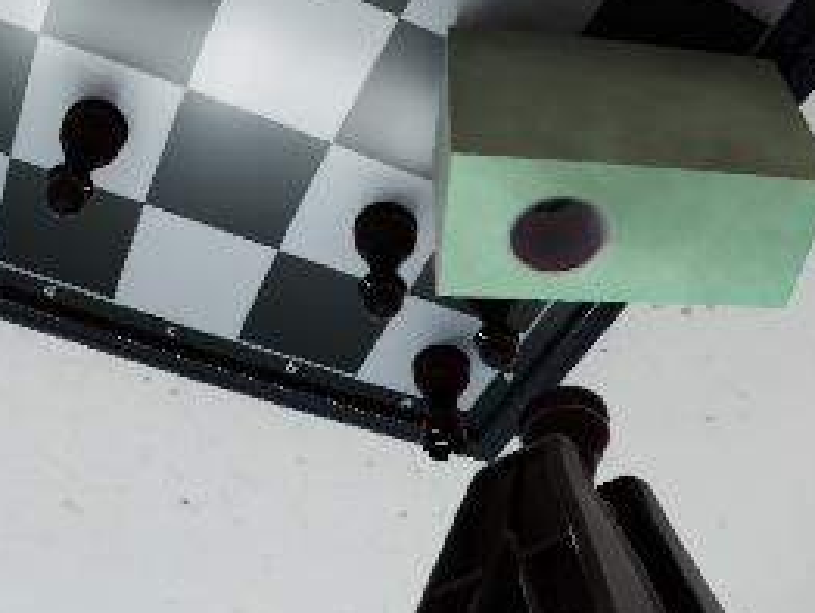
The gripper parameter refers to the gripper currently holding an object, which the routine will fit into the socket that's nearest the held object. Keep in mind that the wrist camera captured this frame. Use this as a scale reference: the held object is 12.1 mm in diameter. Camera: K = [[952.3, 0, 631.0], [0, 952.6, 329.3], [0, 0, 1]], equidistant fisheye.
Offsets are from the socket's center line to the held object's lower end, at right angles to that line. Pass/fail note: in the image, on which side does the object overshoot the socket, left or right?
Left
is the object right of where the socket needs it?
no
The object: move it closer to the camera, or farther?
Closer
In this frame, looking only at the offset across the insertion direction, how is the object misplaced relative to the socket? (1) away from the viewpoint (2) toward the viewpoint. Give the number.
1
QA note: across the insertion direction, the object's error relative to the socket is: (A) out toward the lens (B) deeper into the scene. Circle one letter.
B
